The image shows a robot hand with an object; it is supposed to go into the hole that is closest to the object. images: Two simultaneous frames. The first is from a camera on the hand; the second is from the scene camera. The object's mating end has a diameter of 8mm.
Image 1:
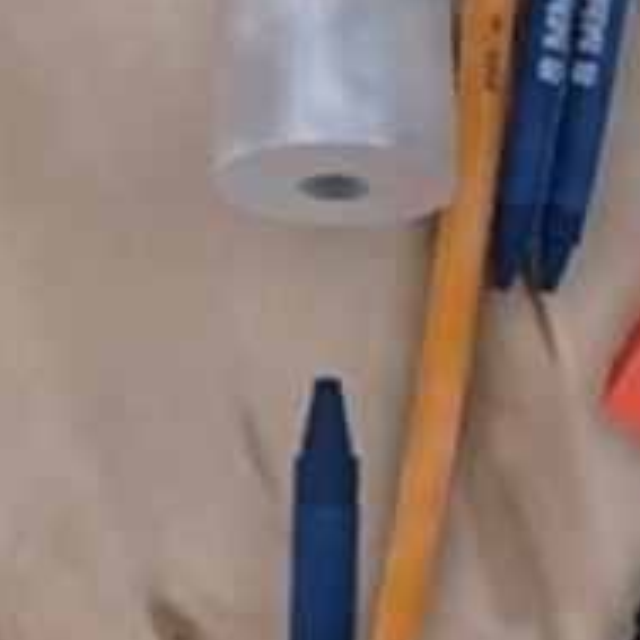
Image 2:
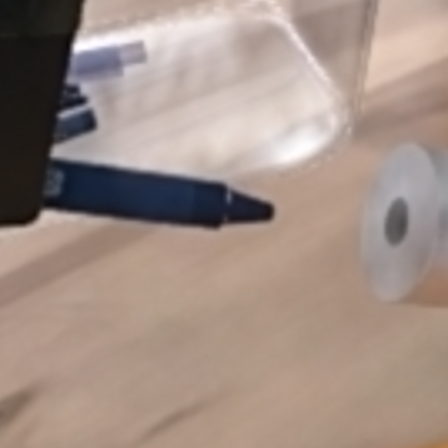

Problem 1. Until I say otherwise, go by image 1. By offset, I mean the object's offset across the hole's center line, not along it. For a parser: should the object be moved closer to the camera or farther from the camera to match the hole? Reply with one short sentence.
It should be moved closer to the camera.
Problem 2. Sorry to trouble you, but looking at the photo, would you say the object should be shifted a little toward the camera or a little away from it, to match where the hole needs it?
toward
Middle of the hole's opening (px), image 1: x=334, y=188
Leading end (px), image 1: x=327, y=377
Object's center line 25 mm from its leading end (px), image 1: x=323, y=593
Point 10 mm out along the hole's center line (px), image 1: x=333, y=268
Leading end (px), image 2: x=273, y=212
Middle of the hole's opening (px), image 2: x=396, y=221
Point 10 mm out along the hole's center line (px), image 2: x=345, y=214
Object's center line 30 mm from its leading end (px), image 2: x=96, y=189
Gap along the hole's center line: 22.7 mm
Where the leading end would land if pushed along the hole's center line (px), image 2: x=391, y=230
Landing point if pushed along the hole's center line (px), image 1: x=330, y=193
